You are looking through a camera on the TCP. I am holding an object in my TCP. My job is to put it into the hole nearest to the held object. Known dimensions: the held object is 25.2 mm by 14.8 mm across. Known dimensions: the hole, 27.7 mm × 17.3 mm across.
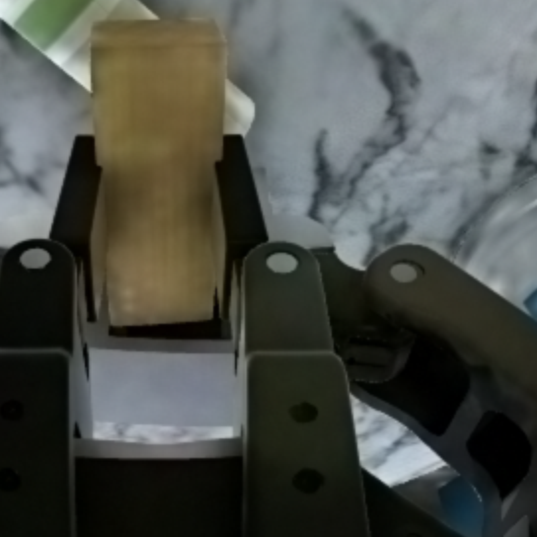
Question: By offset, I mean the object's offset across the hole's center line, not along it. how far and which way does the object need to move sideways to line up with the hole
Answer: 3.1 mm right
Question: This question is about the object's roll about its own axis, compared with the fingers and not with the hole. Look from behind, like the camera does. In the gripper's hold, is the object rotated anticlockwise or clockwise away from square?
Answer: It's rotated anticlockwise by 5 degrees.
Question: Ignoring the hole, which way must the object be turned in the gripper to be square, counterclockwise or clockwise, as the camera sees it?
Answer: It must be turned clockwise in the gripper.
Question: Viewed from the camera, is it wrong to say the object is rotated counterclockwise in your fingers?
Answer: No
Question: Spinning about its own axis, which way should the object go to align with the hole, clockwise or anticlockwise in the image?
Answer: It should go clockwise.
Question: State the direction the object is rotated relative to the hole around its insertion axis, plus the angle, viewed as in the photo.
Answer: counterclockwise, 9°
